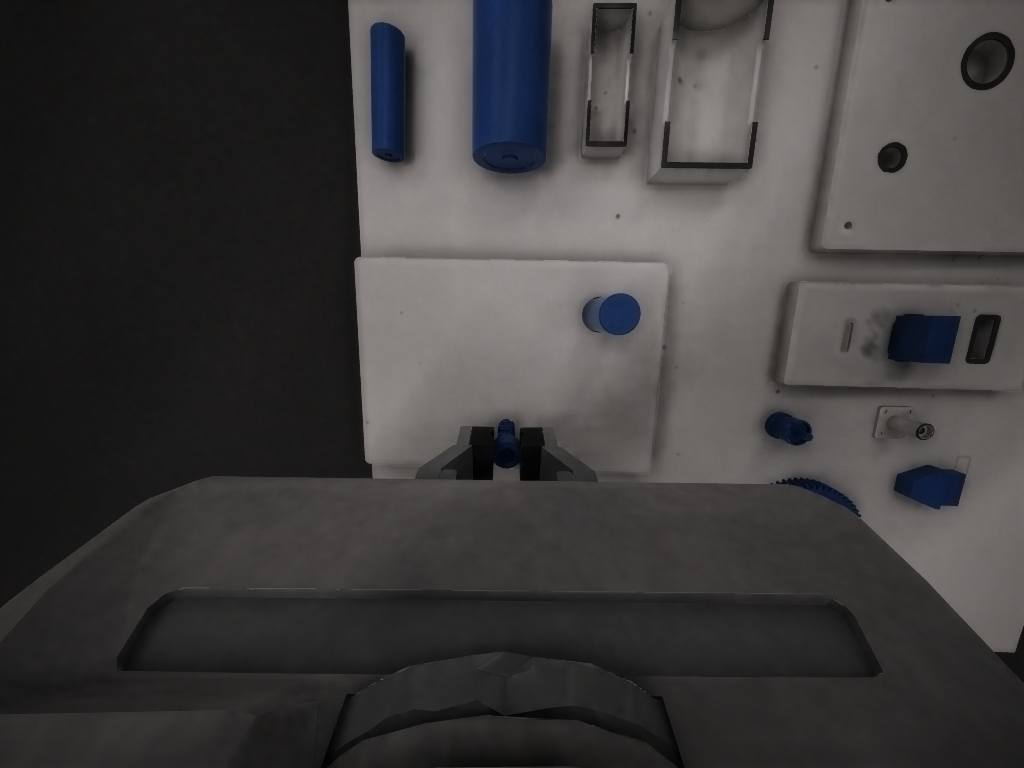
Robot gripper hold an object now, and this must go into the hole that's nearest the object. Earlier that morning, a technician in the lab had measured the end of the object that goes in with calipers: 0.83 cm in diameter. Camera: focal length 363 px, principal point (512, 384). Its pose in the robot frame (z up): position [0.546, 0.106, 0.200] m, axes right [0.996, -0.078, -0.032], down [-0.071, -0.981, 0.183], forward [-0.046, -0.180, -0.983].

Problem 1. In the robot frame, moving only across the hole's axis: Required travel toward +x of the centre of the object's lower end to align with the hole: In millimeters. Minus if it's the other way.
-0.4
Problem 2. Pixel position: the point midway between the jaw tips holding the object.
(506, 438)
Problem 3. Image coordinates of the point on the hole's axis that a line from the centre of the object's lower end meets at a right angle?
(506, 431)
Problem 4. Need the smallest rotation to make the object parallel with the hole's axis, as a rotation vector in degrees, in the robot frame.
[-7, -2, 0]
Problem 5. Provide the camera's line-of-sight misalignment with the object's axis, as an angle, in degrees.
25°
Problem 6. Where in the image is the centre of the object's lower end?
(506, 427)
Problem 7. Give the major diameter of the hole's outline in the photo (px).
17 px
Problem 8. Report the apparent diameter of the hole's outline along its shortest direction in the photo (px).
16 px
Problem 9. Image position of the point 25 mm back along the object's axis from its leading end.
(506, 451)
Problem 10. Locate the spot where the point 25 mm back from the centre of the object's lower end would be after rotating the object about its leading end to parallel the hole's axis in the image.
(503, 444)
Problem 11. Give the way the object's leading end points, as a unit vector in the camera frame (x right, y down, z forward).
[-0.02, -0.31, 0.95]
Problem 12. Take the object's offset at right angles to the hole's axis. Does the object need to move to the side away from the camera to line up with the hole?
Yes
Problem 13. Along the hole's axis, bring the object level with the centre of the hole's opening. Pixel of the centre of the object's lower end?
(507, 423)
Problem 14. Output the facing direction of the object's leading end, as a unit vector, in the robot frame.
[-0.04, 0.13, -0.99]
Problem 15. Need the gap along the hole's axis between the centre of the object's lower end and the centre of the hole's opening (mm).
6.4 mm
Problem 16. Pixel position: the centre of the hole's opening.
(506, 427)
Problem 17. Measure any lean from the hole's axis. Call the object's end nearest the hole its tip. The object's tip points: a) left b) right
a
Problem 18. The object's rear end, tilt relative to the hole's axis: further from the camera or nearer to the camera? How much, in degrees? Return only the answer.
Further, 7°
